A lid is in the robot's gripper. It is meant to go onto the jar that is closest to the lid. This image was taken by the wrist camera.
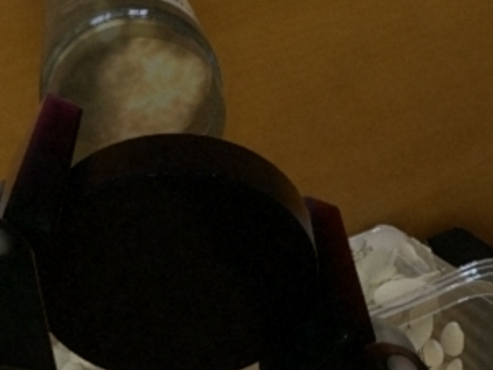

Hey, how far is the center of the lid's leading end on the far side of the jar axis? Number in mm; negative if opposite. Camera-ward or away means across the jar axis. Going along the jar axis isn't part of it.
+4.6

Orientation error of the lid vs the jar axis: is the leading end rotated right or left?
right
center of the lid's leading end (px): (173, 247)
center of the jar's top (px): (137, 121)
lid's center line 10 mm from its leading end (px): (172, 288)
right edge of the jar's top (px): (225, 100)
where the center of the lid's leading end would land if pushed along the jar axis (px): (147, 140)
